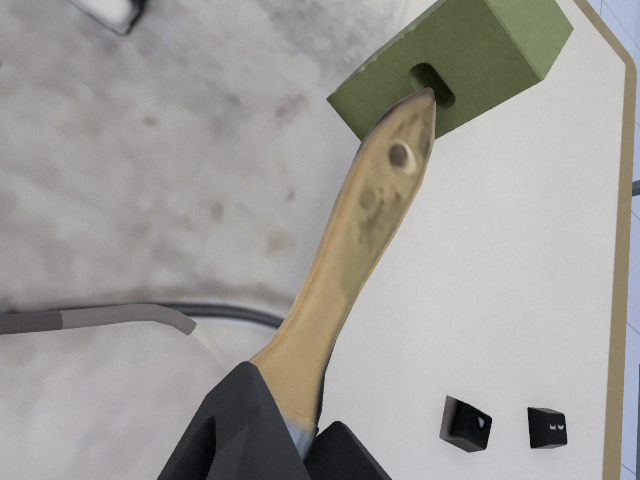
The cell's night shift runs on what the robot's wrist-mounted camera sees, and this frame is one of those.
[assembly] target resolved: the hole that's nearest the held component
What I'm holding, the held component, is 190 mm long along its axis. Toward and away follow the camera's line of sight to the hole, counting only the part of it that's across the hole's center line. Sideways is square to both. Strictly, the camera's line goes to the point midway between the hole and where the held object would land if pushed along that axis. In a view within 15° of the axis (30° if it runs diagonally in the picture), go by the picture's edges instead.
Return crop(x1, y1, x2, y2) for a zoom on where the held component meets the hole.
crop(300, 0, 490, 190)
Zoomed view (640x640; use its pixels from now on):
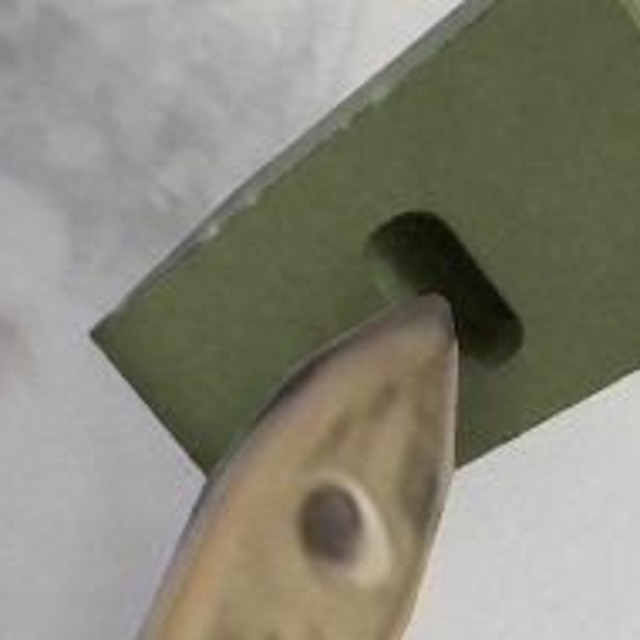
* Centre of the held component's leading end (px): (430, 306)
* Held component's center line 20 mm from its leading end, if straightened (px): (344, 411)

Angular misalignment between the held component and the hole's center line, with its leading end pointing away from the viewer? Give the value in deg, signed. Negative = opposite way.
-6.0

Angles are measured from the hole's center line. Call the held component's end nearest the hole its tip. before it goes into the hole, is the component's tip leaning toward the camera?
yes
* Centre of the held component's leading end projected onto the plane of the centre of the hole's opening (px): (442, 291)
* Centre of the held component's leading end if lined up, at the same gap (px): (428, 311)
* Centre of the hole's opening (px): (441, 296)
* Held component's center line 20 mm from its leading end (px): (364, 446)

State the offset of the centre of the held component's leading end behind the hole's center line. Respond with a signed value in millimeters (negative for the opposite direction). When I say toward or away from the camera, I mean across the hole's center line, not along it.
-0.5

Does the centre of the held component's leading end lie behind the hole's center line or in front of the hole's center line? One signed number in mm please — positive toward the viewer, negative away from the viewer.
+0.5

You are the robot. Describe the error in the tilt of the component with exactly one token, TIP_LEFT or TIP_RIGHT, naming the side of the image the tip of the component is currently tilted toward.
TIP_LEFT

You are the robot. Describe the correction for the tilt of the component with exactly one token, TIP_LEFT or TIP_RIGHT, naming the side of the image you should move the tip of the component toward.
TIP_RIGHT
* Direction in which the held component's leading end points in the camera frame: [0.40, -0.78, 0.47]
